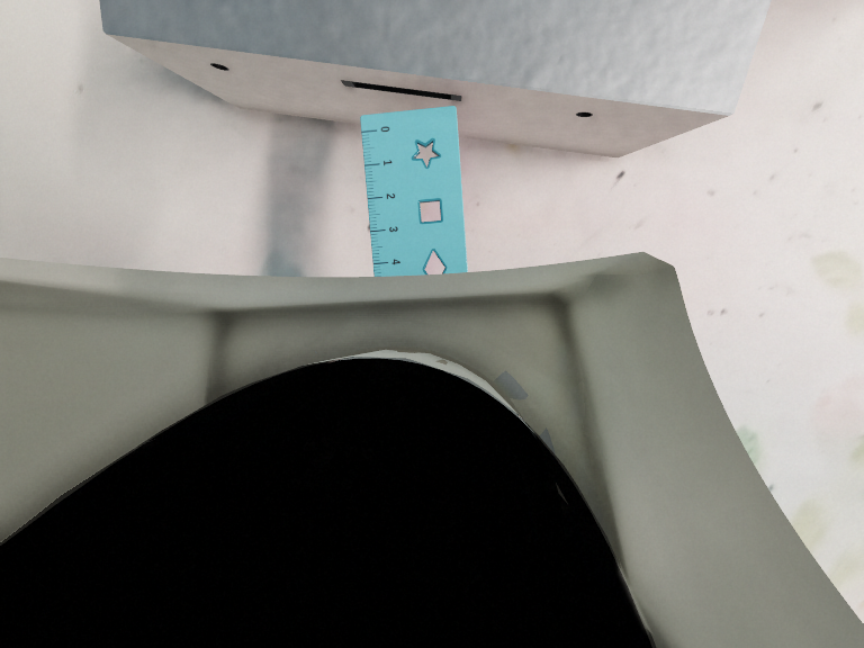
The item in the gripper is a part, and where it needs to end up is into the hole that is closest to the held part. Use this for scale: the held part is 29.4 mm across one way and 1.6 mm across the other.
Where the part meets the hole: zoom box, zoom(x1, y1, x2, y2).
zoom(250, 0, 590, 340)
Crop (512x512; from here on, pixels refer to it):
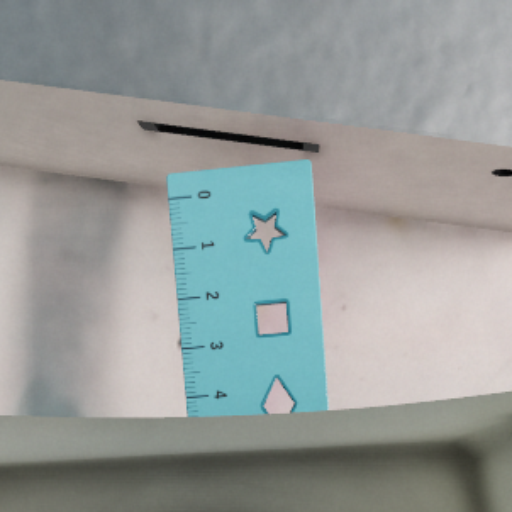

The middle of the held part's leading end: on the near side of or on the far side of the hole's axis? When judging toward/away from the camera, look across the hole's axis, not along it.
near side

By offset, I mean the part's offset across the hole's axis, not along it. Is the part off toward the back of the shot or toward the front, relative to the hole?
Toward the front

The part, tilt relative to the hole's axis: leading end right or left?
left

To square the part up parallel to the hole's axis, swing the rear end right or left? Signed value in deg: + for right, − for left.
-10

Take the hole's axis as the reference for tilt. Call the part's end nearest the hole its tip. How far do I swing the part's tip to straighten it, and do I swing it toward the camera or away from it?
14°, toward the camera

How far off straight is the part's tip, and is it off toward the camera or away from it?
14°, away from the camera

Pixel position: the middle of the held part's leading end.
(238, 167)

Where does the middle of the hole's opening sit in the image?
(229, 136)

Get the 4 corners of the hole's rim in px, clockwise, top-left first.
(153, 123), (303, 142), (302, 150), (158, 131)

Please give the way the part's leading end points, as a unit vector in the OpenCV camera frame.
[-0.08, -1.00, -0.06]

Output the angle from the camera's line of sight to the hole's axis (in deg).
73

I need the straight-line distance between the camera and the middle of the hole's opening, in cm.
13.7 cm

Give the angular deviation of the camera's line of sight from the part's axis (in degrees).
62

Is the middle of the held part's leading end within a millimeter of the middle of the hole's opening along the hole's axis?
no

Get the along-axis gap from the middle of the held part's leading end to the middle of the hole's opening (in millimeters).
8

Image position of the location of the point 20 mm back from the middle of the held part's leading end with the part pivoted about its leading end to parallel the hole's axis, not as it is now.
(228, 273)

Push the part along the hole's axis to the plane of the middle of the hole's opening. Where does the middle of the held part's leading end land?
(242, 120)

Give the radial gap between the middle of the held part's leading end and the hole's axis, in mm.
11
